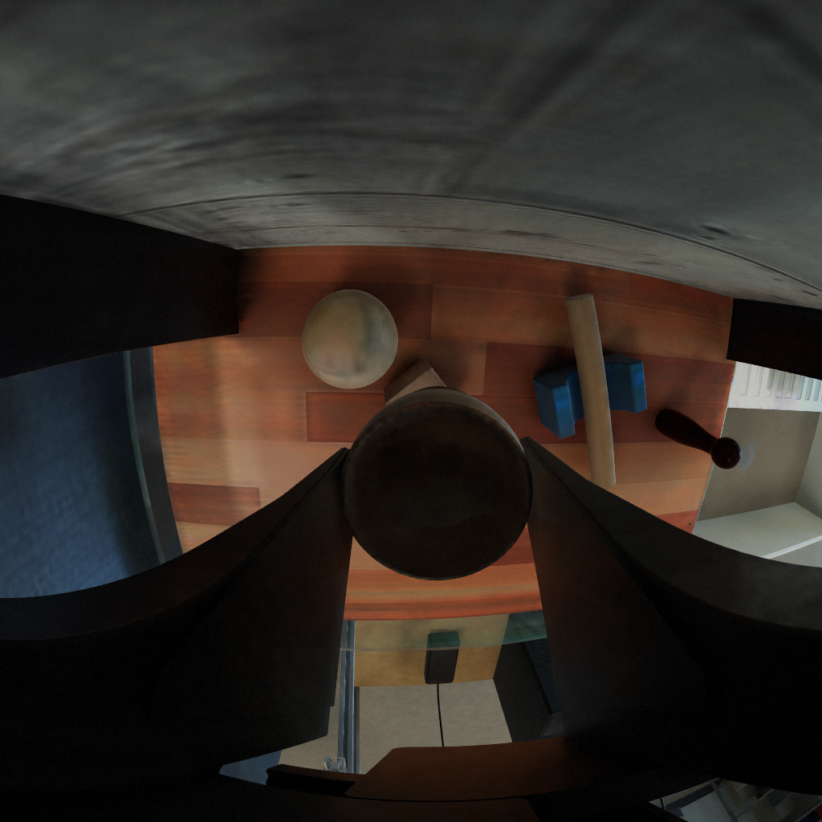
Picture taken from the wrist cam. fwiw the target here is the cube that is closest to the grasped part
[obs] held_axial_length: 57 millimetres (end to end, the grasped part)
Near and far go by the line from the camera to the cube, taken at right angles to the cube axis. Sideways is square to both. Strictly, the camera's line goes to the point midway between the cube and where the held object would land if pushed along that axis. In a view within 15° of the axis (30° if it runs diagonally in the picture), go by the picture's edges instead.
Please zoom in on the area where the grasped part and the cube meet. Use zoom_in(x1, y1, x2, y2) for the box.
zoom_in(320, 220, 630, 530)
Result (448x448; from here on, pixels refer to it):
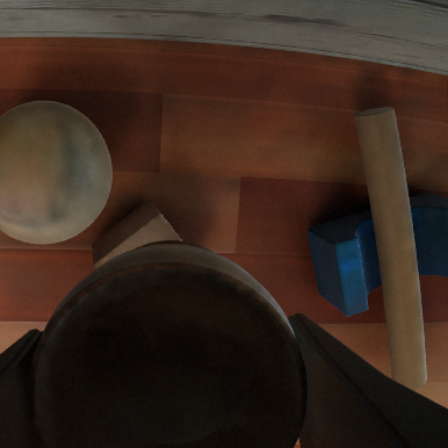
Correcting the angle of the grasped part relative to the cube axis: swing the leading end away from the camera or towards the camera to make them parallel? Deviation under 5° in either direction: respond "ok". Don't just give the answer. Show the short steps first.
Leading end at [171, 319]
50 mm back along its center line: [168, 388]
If it were straight, that would be at [211, 415]
The difference has a component of 39.2 px towards the camera
At about 4.81 px/mm, that's 39.2 / 4.81 = 8.1 mm
Its back end leans asin(8.1 / 50) = 9° that way, so its leading end points away from the camera
Answer: Towards
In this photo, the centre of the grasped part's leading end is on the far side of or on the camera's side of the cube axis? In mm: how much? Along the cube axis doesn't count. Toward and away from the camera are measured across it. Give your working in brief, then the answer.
Leading end at [171, 319], cube at [152, 272]
Gap along the axis ≈ 49.7 mm
Pushed straight on, it lands at [149, 268]
Its miss has a component of 5.4 px towards the camera
Scale that way ≈ 2.86 px/mm
Offset = 5.4 / 2.86 = 1.9 mm
Answer: 1.9 mm to the camera's side
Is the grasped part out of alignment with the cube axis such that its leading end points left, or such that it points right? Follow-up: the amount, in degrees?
6° right
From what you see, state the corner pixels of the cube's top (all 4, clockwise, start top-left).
[92, 264], [160, 212], [211, 280], [144, 329]
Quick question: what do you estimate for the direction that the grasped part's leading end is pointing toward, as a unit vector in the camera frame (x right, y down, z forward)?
[0.07, -0.17, 0.98]
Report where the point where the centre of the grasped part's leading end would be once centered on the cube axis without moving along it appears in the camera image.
[175, 325]
